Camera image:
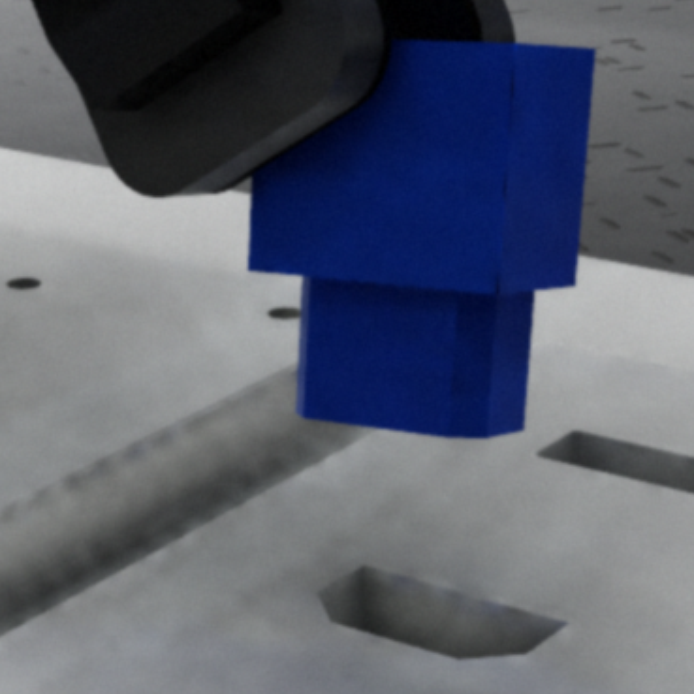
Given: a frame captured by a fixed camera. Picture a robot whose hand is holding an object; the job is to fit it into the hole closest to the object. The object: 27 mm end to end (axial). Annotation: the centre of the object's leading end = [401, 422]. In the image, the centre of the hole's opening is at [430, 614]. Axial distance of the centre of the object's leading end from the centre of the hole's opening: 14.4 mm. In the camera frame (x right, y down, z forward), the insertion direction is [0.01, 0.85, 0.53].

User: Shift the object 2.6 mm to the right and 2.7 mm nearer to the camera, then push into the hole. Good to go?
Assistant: No. Swing the object's top 12.7 degrees nearer to the camera, pivoting on its bottom. Then make that move, and slide it straight in.

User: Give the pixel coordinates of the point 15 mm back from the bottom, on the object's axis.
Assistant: [414, 213]

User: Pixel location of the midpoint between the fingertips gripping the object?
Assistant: [296, 47]

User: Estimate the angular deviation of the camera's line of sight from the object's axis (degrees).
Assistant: 82.1

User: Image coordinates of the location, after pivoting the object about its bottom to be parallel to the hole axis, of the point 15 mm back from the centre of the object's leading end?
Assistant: [407, 221]

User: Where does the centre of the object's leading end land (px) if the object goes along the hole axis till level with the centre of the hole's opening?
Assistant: [396, 598]
